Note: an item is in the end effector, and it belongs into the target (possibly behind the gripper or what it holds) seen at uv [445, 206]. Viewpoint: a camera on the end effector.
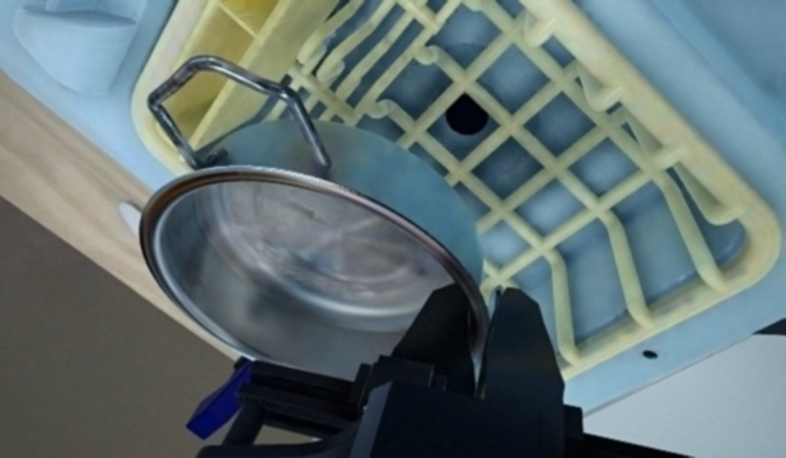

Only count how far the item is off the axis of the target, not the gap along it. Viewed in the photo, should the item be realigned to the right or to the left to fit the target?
Right
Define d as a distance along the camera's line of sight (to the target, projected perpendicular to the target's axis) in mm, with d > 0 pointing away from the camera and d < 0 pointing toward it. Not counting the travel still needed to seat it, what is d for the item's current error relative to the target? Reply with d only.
13.1
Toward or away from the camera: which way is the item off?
Away from the camera
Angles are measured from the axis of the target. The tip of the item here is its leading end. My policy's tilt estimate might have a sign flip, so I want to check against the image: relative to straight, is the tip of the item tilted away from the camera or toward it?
The tip is tilted toward the camera.
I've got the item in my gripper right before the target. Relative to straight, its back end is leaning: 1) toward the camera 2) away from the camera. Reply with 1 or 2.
2
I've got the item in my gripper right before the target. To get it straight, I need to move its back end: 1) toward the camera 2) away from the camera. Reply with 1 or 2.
1
